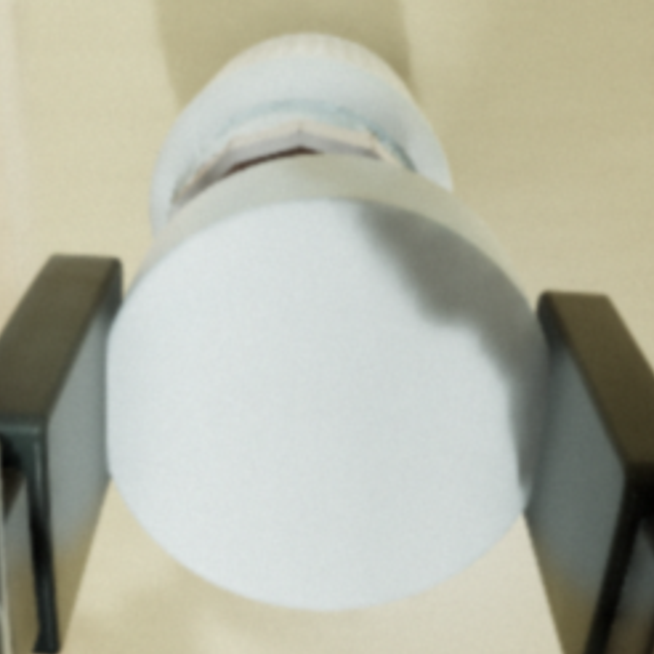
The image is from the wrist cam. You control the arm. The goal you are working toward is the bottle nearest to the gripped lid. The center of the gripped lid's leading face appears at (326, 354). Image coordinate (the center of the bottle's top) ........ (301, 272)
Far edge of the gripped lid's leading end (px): (322, 529)
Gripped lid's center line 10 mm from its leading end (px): (326, 394)
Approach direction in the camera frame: [-0.04, -0.27, 0.96]
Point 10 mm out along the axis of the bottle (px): (300, 295)
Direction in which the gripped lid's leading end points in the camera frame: [-0.03, -0.32, 0.95]
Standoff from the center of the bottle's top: 30.7 mm
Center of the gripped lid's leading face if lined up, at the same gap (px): (296, 353)
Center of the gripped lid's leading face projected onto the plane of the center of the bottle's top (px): (325, 273)
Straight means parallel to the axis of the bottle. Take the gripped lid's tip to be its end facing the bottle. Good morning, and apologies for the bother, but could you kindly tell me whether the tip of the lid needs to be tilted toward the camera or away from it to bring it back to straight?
Away
